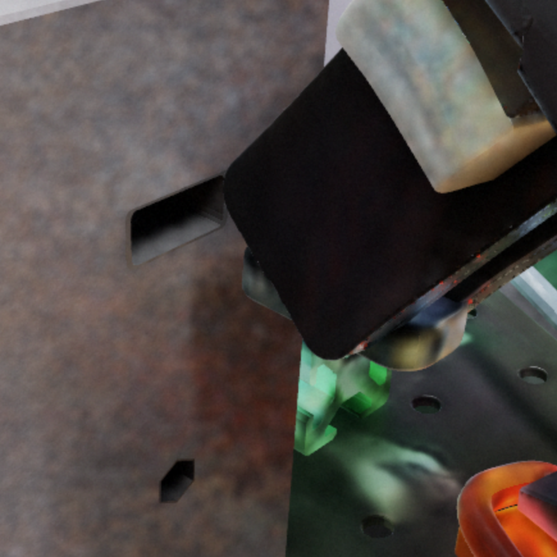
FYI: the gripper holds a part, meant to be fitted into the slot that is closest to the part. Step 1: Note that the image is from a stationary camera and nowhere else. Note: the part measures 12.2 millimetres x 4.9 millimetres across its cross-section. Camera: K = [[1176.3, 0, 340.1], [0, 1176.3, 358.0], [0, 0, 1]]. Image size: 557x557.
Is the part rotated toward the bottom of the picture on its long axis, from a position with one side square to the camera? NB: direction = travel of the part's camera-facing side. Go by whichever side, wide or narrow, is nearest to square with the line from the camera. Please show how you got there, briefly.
Across its leading end, its midline runs from (264, 272) to (267, 231)
Square to the camera, that would run from (256, 272) to (275, 231)
So it's rolled about 34° toward the bottom of the picture
=> Yes
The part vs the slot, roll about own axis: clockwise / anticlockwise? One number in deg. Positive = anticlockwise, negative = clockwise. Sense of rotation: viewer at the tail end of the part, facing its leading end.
-3
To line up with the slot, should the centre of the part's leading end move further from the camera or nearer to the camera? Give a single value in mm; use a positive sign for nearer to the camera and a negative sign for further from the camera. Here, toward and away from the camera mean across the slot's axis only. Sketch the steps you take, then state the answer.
Leading end at (265, 252), slot at (179, 219)
Gap along the axis ≈ 5.5 mm
Pushed straight in, it lands at (228, 234)
Its miss has a component of 50.7 px further from the camera
Scale that way ≈ 5.7 px/mm
Offset = 50.7 / 5.7 = 8.9 mm
=> 8.9
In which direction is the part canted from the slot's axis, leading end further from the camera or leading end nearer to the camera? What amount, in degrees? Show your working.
If it were straight, the part would be seen about 56° from end-on
It's seen about 55° from end-on
Its tail end leans 56 - 55 = 1° nearer to the camera, so its leading end points further from the camera
=> 1° further
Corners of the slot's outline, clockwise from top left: (130, 213), (224, 173), (223, 225), (131, 267)
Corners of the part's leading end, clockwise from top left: (233, 246), (299, 218), (295, 257), (230, 287)
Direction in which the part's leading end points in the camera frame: [-0.77, -0.40, 0.49]
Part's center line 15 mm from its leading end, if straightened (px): (375, 305)
